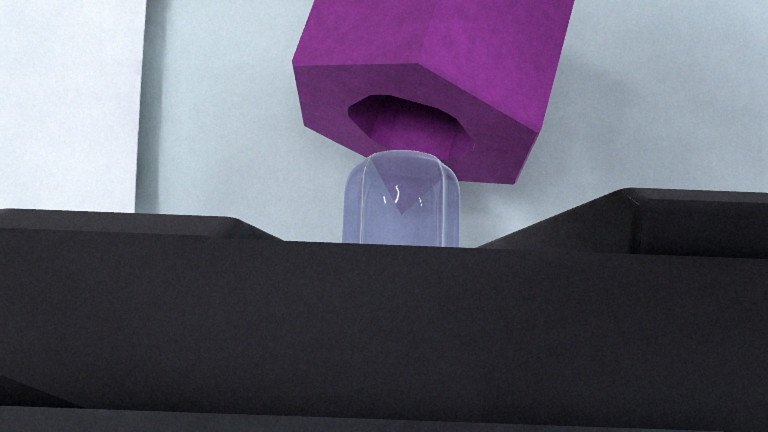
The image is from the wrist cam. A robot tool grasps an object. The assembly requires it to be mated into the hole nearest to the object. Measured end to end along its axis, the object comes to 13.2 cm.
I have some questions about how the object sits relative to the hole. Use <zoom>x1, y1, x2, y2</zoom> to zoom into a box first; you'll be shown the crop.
<zoom>290, 30, 540, 280</zoom>
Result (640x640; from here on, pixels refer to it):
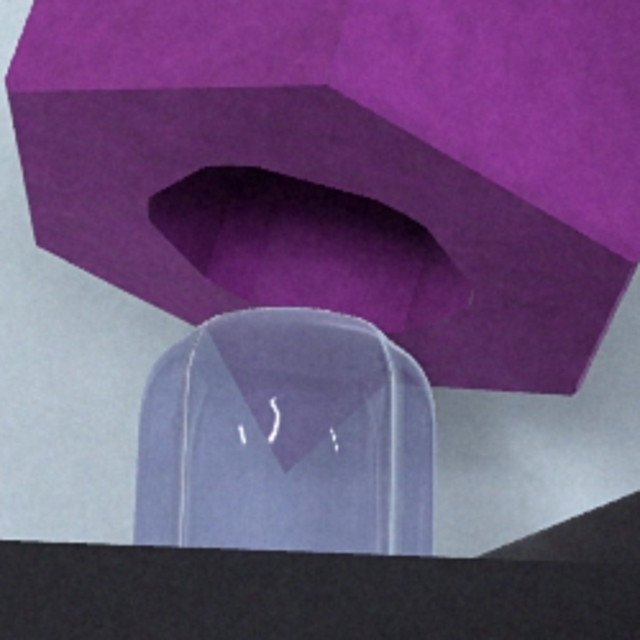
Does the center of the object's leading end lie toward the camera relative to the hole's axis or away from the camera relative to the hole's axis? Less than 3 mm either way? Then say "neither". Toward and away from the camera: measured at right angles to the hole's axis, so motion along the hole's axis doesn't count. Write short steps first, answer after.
Leading end at (289, 334), hole at (308, 254)
Gap along the axis ≈ 3.0 mm
Pushed straight in, it lands at (302, 294)
Its miss has a component of 40.1 px away from the camera
Scale that way ≈ 6.3 px/mm
Offset = 40.1 / 6.3 = 6.4 mm
So: away
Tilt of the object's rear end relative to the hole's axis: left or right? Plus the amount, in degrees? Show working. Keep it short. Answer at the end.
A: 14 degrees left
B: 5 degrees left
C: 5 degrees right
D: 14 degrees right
Leading end at (289, 334)
10 mm back along its center line: (285, 481)
If it were straight, that would be at (245, 476)
The difference has a component of 39.8 px right
At about 15.93 px/mm, that's 39.8 / 15.93 = 2.5 mm
Its rear end leans asin(2.5 / 10) = 14° that way, so its leading end points left
So: D
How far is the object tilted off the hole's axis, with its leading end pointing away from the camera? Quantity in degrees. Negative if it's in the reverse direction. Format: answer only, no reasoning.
+3
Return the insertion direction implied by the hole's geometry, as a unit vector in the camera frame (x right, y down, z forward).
[0.28, -0.91, 0.30]
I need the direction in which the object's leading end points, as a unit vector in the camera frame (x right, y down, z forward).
[0.03, -0.94, 0.34]
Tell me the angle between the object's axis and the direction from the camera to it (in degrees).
67
